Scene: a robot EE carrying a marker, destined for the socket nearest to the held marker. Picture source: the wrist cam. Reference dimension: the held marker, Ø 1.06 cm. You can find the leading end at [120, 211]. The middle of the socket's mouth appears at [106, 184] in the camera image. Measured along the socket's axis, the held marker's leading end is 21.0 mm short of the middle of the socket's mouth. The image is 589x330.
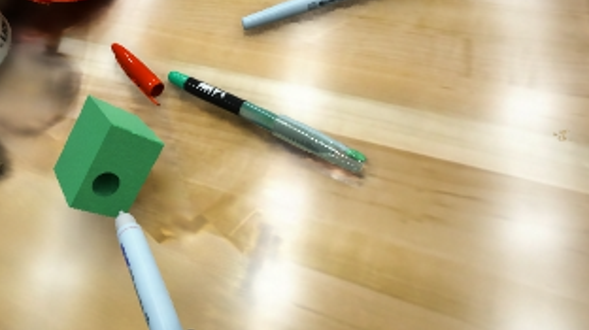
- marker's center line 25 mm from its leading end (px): [135, 249]
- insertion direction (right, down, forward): [-0.47, -0.49, 0.73]
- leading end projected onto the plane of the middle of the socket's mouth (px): [107, 188]

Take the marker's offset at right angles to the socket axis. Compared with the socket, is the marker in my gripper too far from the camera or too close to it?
It's too far from the camera.

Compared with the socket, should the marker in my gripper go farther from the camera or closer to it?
It should go closer to the camera.

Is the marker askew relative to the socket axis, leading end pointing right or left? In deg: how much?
6 degrees right

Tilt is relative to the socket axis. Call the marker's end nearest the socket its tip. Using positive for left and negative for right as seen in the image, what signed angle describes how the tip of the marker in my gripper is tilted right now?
-6°

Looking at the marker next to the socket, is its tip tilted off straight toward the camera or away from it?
Its tip is tilted off toward the camera.

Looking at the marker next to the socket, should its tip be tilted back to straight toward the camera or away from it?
Its tip should be tilted back away from the camera.
